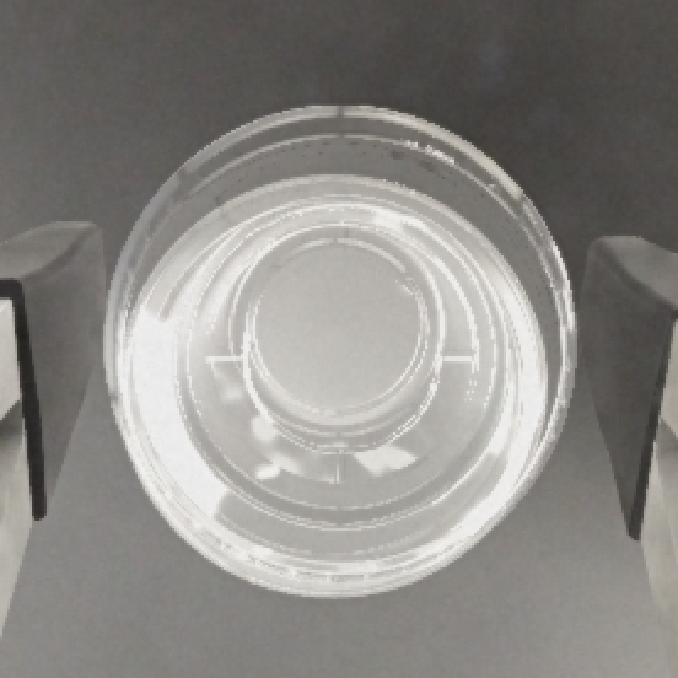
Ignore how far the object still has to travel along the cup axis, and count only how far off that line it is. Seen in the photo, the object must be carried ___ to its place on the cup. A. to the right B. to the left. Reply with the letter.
B

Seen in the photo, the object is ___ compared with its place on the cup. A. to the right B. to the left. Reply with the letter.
A

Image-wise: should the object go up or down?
Down

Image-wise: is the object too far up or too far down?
Too far up

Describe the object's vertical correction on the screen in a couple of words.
Move it down
